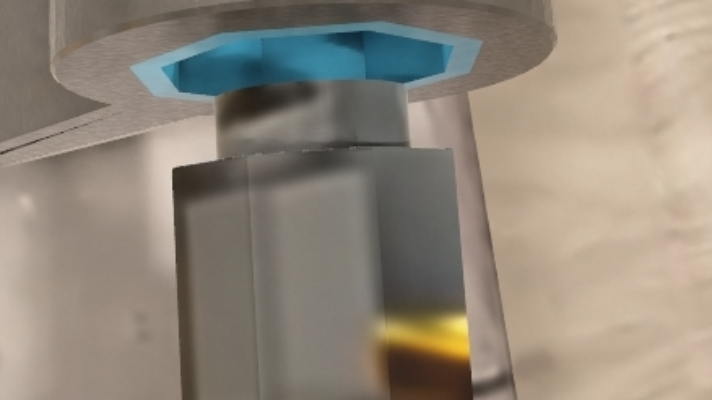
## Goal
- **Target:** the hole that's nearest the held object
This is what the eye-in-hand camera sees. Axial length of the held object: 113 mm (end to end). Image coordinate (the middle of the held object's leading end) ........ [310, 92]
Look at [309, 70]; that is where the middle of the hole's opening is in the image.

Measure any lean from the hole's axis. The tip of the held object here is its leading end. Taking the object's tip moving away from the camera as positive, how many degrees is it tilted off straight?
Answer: -5°

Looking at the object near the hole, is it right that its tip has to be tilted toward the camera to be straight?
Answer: No

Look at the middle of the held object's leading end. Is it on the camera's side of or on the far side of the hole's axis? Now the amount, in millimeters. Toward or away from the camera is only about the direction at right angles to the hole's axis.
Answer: Far side, 0.1 mm
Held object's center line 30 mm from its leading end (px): [327, 368]
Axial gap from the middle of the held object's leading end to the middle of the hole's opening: 2.6 mm
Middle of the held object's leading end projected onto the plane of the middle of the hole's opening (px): [309, 70]
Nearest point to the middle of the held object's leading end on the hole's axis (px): [311, 92]
